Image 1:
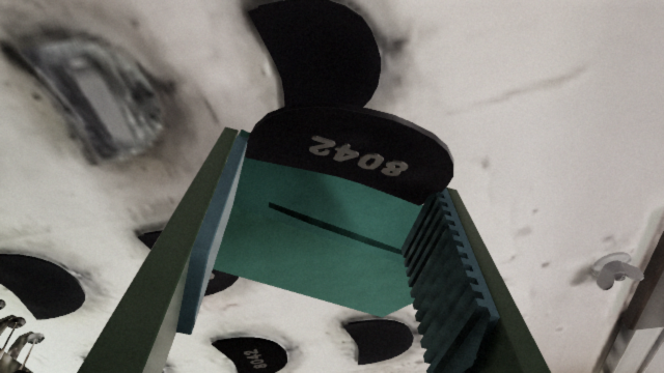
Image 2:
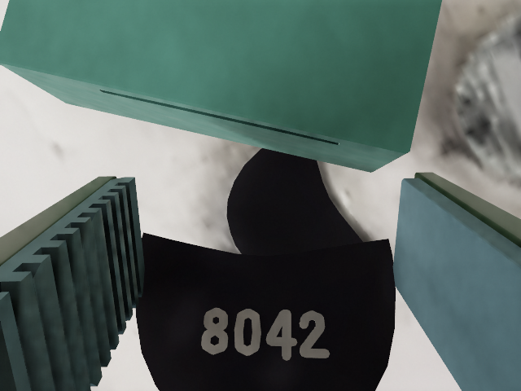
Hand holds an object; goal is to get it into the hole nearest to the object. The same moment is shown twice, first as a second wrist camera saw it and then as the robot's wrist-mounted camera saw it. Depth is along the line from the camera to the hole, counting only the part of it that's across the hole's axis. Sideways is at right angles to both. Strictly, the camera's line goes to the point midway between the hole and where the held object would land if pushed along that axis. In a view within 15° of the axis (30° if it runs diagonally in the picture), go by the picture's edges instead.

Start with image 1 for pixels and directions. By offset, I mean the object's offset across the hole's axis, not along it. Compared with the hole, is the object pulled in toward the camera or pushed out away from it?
Pulled in
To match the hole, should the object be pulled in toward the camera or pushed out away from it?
Pushed out
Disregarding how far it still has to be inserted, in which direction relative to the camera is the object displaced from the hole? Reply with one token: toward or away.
toward
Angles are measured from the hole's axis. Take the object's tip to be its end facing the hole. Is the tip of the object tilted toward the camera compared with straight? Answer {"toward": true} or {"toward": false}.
{"toward": false}
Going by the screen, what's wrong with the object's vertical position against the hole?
It's high
